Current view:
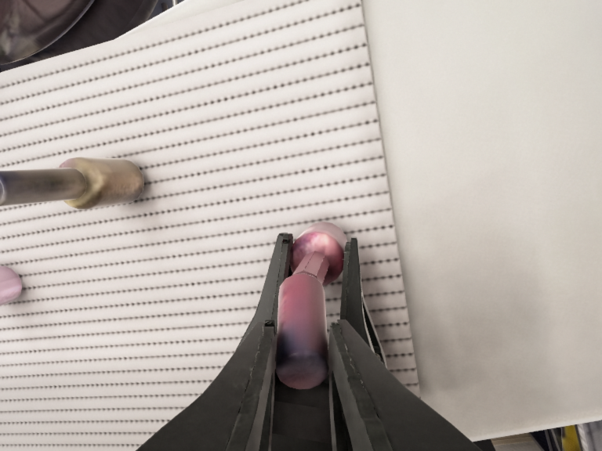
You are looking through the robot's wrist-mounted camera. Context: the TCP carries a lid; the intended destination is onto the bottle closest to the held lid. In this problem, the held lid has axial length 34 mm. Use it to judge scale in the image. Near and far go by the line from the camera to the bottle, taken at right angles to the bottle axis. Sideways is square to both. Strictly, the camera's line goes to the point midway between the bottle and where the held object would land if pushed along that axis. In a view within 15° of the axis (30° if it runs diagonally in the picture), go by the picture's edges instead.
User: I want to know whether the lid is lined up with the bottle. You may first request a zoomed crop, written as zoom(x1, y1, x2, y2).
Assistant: zoom(220, 210, 400, 390)
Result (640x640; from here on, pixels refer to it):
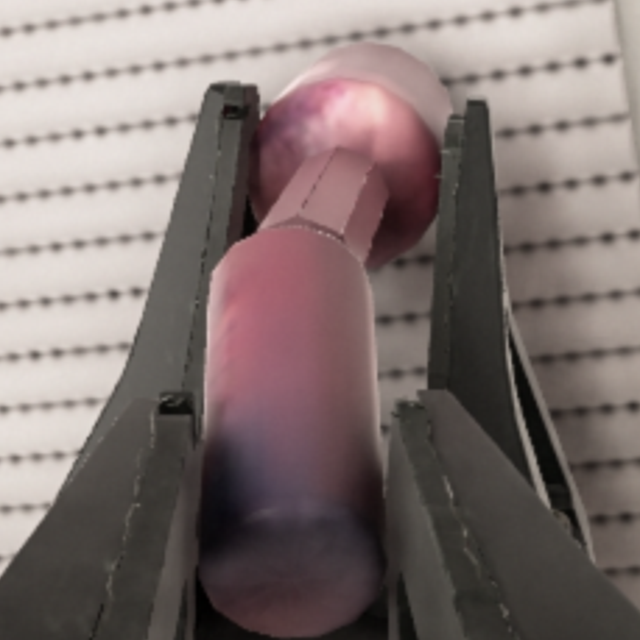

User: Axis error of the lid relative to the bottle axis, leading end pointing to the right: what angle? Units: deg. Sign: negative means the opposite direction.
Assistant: -16

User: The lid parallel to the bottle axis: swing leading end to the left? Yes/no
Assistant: No

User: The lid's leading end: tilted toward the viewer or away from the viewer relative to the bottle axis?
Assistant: Toward
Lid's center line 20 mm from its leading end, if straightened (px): (247,376)
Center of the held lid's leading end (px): (289,289)
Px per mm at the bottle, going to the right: 9.7
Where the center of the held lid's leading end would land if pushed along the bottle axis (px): (298,270)
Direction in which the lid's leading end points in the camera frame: [0.00, -0.47, 0.88]
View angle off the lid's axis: 39°
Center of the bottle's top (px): (300,274)

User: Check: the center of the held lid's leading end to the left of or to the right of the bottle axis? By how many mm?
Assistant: Left, 0.3 mm
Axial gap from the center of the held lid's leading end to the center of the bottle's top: 5.3 mm
